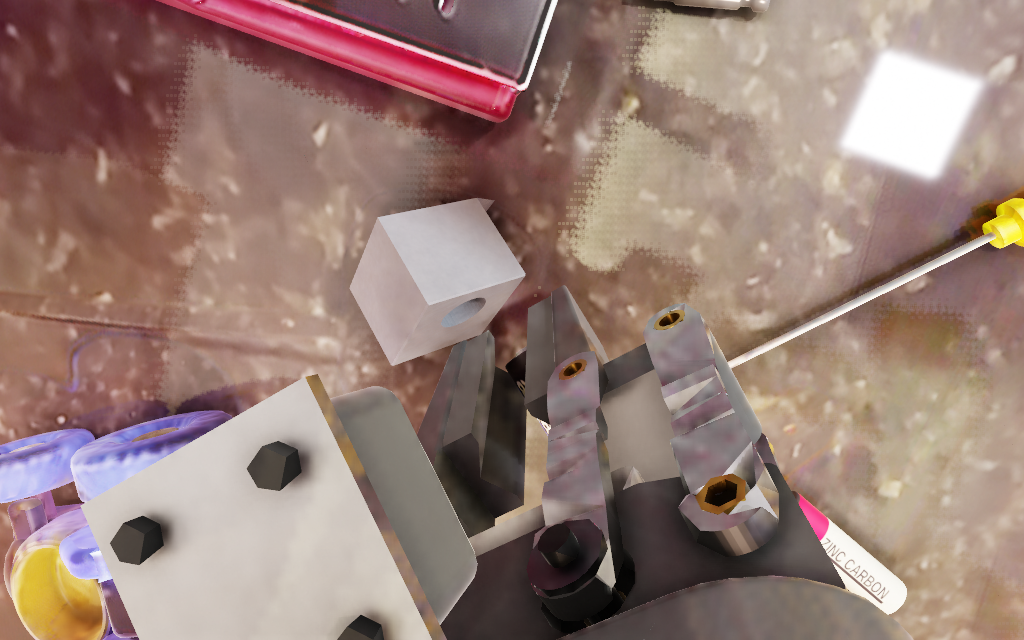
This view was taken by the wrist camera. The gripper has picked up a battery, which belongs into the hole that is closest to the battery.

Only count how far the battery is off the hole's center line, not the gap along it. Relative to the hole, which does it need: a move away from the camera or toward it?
toward
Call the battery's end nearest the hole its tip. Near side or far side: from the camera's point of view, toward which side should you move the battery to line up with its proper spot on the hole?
Near side
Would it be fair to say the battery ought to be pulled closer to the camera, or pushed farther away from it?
pulled
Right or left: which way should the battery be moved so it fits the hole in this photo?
left
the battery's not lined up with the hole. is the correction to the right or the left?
to the left
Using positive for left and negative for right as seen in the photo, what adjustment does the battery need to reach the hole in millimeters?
+9.0 mm
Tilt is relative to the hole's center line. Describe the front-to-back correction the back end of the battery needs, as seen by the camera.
Leaning toward the camera
